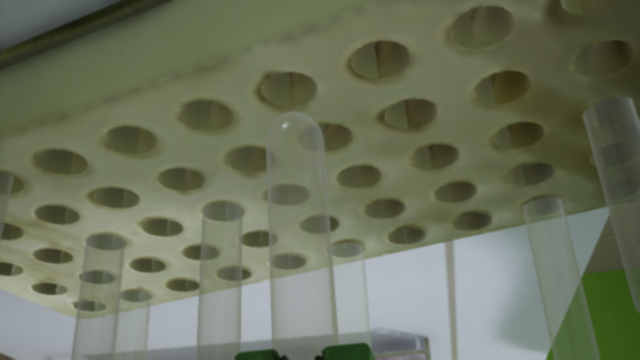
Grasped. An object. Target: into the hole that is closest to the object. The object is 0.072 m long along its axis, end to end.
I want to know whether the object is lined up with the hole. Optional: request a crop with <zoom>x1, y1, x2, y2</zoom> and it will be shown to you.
<zoom>110, 0, 420, 310</zoom>
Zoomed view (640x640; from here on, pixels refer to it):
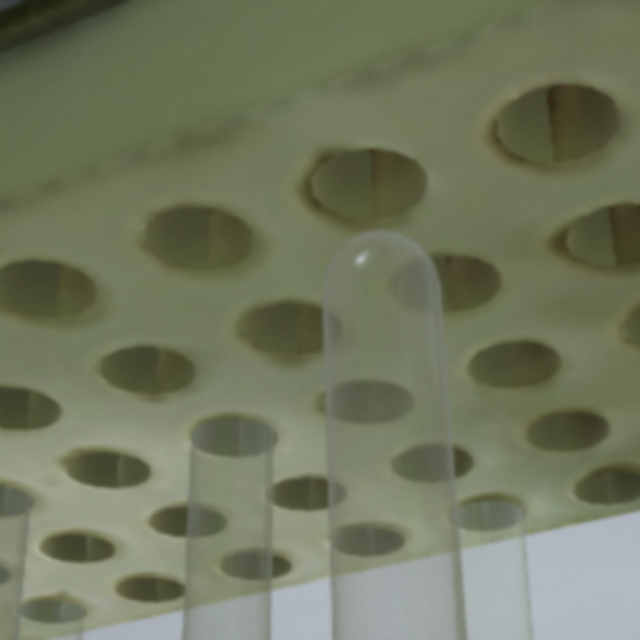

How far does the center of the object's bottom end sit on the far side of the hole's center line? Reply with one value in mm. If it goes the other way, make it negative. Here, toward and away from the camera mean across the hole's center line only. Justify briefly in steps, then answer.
Leading end at (378, 239), hole at (369, 185)
Gap along the axis ≈ 10.2 mm
Pushed straight in, it lands at (376, 155)
Its miss has a component of 29.1 px towards the camera
Scale that way ≈ 5.93 px/mm
Offset = 29.1 / 5.93 = 4.9 mm
Final answer: -4.9

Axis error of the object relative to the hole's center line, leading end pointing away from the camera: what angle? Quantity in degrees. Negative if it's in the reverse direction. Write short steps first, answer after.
Leading end at (378, 239)
30 mm back along its center line: (393, 525)
If it were straight, that would be at (386, 522)
The difference has a component of 3.2 px away from the camera
At about 4.49 px/mm, that's 3.2 / 4.49 = 0.7 mm
Its rear end leans asin(0.7 / 30) = 1° that way, so its leading end points towards the camera
Final answer: -1

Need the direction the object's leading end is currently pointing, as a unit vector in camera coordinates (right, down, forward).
[-0.06, -0.88, 0.46]

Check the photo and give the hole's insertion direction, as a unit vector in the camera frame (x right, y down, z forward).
[-0.04, -0.87, 0.49]

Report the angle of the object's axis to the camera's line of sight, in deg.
57
